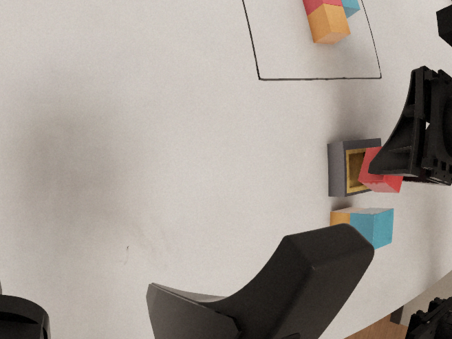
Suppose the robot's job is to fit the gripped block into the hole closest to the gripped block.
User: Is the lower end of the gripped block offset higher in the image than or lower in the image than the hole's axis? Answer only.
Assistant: Lower
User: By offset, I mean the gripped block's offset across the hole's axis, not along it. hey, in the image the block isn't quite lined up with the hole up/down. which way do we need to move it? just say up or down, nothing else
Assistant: up
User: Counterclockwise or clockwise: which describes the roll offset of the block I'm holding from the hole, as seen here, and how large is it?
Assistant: Clockwise, 27°.
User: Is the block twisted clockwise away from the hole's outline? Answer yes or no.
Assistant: Yes
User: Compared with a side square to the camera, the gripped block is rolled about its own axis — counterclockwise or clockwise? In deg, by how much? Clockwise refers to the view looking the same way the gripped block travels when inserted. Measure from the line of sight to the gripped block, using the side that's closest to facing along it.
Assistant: 22° clockwise
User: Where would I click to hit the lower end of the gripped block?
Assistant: (371, 170)
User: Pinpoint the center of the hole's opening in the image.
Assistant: (359, 169)
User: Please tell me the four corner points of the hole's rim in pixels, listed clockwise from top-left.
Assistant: (348, 153), (368, 151), (369, 184), (349, 189)
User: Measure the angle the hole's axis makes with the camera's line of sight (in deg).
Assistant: 49
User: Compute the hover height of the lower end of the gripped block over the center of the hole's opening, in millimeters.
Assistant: 20
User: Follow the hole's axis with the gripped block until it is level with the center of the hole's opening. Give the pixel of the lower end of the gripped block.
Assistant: (359, 171)
